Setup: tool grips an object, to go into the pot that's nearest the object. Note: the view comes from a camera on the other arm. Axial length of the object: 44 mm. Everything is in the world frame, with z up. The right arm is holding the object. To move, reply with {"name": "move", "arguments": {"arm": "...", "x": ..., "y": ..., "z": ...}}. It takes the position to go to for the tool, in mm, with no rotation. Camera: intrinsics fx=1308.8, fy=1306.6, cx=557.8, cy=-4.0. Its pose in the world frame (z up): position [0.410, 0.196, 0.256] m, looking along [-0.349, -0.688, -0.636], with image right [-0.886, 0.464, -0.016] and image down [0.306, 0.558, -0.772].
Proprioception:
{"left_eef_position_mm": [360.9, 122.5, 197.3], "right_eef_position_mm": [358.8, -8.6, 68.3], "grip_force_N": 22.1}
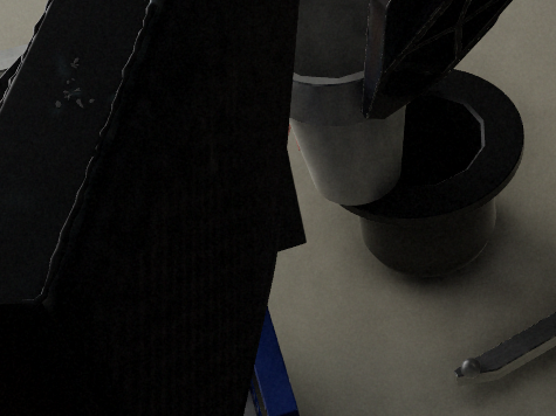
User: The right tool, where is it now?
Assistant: [358.8, -8.6, 68.3]

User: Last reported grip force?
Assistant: 22.1 N

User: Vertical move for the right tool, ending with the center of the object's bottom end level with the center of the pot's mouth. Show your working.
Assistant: Now at [358.8, -8.6, 68.3]
Move by [0.0, 0.0, -1.2]
x: 358.8 + 0.0 = 358.8
y: -8.6 + 0.0 = -8.6
z: 68.3 - 1.2 = 67.1
Answer: {"name": "move", "arguments": {"arm": "right", "x": 358.8, "y": -8.6, "z": 67.1}}
